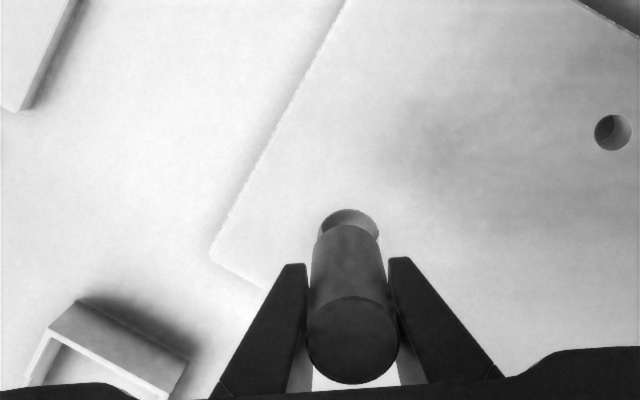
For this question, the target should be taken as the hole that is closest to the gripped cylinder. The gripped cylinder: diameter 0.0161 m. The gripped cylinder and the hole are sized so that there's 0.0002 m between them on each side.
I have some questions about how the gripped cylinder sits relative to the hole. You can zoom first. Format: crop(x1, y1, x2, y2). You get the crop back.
crop(220, 130, 490, 400)
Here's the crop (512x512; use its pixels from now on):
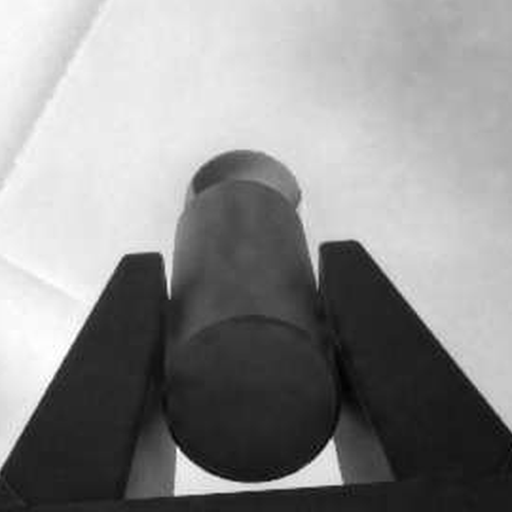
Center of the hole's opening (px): (244, 208)
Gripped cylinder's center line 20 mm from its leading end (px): (243, 295)
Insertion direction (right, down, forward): [0.08, -0.23, 0.97]
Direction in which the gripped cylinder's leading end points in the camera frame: [0.01, -0.22, 0.98]
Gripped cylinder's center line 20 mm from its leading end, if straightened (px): (231, 297)
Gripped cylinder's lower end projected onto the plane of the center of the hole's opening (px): (247, 186)

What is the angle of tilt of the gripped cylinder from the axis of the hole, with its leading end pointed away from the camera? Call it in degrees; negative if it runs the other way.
+1

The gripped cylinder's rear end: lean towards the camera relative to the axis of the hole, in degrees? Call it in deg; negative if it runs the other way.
+1

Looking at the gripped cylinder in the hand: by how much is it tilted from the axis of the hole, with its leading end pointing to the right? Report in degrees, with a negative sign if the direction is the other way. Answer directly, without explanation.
-4

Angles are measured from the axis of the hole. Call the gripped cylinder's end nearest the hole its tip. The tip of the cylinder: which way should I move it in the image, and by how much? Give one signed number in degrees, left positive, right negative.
-4°

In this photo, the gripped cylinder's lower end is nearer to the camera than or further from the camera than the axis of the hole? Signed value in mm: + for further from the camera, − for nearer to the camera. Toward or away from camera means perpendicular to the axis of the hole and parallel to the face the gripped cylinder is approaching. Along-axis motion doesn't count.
-3

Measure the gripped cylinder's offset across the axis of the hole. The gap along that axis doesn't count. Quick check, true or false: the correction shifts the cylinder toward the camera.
False
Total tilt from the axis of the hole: 4°
